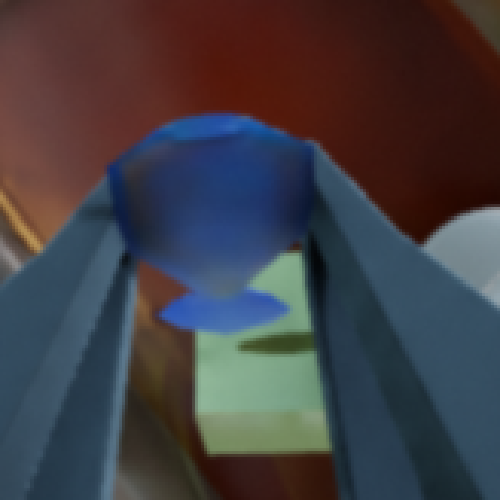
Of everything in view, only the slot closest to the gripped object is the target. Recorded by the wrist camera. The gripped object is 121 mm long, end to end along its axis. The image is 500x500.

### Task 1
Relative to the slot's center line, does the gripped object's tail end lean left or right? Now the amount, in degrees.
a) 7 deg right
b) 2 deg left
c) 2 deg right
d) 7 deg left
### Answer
c
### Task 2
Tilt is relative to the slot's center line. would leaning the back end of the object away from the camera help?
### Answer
yes
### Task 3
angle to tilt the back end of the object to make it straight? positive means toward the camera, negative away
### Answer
-9°
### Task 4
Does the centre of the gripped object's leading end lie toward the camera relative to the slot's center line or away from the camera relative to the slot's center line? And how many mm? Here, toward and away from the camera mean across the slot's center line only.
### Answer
toward, 4.7 mm
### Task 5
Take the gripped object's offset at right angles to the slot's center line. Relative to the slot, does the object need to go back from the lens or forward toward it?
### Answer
Back from the lens, 4.7 mm.
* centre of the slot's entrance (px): (291, 343)
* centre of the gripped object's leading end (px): (226, 328)
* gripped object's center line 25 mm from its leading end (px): (225, 309)
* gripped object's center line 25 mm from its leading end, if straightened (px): (221, 291)
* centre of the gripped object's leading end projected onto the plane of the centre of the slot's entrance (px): (231, 361)
